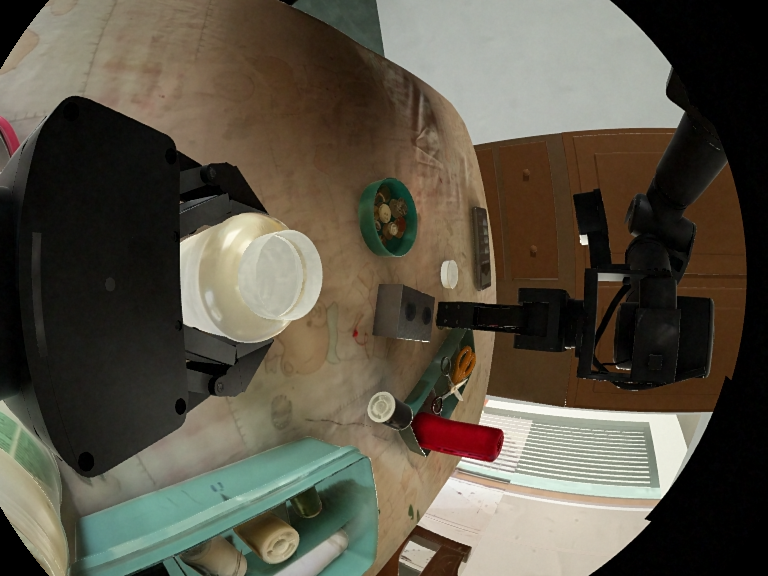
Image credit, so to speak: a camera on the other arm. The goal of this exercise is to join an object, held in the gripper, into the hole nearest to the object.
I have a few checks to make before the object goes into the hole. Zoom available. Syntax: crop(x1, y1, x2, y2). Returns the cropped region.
crop(380, 270, 480, 370)
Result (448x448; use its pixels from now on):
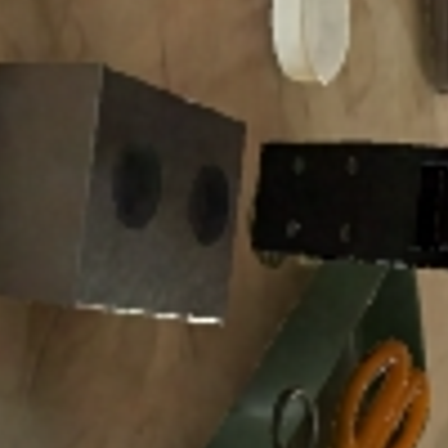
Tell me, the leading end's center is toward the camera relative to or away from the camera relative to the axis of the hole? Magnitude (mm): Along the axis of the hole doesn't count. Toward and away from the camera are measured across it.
Can't tell exactly from this view: somewhere between 8.0 mm toward and 3.0 mm away. A closer look or another angle would help.
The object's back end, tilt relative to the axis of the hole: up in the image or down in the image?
up
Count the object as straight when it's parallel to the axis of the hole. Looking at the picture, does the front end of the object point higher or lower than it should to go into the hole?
lower
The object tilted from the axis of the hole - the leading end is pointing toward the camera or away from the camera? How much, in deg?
away, 3.5°
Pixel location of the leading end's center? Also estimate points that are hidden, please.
(268,229)
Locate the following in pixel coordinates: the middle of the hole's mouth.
(210,204)
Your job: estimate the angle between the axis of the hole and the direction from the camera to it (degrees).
62.7°
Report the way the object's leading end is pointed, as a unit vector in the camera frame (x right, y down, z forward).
[-0.78, 0.15, 0.61]
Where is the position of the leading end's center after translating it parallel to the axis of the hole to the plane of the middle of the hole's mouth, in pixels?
(207,224)
